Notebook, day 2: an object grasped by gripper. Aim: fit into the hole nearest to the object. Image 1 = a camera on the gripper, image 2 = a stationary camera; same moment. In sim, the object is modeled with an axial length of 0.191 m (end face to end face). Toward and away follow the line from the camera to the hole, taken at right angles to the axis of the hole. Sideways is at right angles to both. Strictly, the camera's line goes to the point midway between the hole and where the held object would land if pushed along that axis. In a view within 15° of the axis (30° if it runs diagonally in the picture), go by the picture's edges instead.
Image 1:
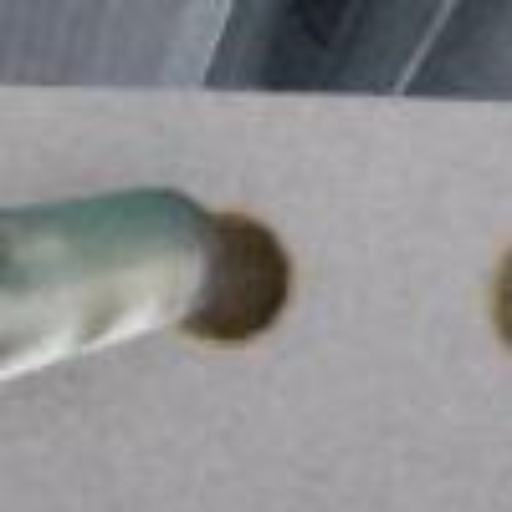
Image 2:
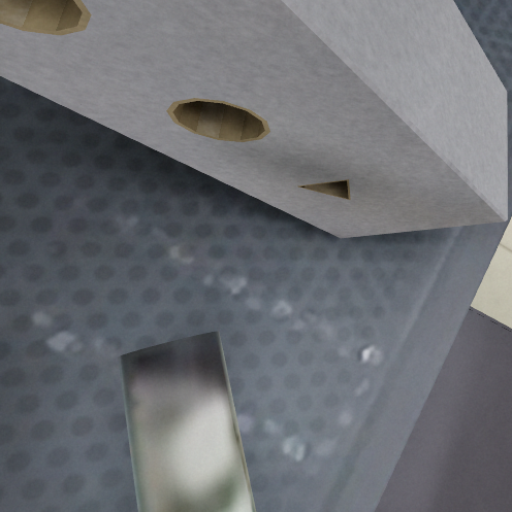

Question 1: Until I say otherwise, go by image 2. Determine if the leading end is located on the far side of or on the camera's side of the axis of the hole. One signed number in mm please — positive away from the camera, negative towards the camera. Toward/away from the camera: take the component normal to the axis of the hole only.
0.0
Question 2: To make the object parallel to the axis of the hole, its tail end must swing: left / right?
Left
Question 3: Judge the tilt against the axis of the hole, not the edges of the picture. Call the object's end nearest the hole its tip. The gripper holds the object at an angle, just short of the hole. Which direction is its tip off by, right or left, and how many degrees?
Left, 18 degrees
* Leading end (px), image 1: (160, 253)
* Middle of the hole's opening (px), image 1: (221, 276)
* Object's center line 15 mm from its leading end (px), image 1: (71, 274)
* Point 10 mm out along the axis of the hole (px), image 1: (203, 270)
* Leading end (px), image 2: (170, 342)
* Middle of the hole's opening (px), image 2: (220, 121)
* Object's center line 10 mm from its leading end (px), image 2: (183, 422)
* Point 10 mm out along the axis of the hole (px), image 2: (207, 183)
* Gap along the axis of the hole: 32.0 mm
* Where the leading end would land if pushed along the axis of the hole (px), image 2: (218, 121)
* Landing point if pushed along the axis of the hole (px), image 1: (224, 274)
